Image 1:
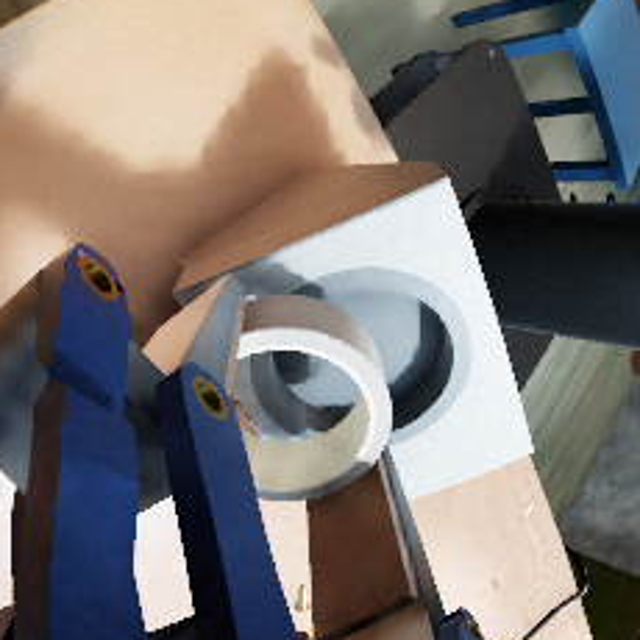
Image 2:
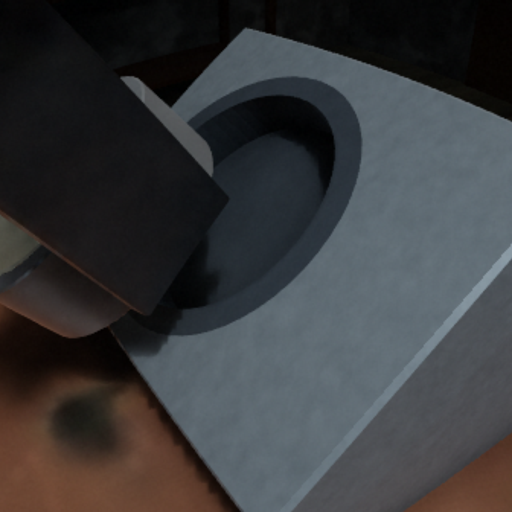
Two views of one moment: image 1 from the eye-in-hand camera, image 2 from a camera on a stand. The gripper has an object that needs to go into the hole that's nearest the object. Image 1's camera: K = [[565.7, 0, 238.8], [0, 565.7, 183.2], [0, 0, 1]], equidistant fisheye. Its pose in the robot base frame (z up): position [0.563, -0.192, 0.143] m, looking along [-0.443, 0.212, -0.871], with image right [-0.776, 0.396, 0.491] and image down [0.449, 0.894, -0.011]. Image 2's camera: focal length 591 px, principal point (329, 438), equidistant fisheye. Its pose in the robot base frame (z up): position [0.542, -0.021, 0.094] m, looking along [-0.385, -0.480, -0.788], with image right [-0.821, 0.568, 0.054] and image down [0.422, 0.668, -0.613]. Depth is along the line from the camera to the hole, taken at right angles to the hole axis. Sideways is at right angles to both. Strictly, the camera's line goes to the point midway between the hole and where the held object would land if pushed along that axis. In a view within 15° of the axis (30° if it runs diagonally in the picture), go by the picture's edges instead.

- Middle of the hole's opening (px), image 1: (362, 369)

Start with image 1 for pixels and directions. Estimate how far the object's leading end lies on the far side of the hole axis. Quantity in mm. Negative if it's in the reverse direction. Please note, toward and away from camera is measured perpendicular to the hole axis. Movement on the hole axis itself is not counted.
-2.7

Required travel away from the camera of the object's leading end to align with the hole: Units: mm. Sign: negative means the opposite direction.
2.7
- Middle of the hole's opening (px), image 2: (221, 193)
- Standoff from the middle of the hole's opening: 7.0 mm
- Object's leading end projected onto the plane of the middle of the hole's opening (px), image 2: (145, 244)
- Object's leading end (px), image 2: (120, 229)
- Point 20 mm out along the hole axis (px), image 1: (370, 419)
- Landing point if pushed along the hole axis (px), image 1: (286, 365)
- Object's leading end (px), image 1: (285, 381)

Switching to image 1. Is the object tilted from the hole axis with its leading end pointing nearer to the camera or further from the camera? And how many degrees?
Further, 5°
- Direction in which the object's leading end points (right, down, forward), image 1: [0.10, -0.18, 0.98]
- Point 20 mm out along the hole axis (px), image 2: (148, 133)
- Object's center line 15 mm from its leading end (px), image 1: (283, 416)

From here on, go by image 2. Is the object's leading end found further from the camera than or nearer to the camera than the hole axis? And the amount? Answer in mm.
Further, 9.9 mm

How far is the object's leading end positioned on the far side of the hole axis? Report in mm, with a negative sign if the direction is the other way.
9.9
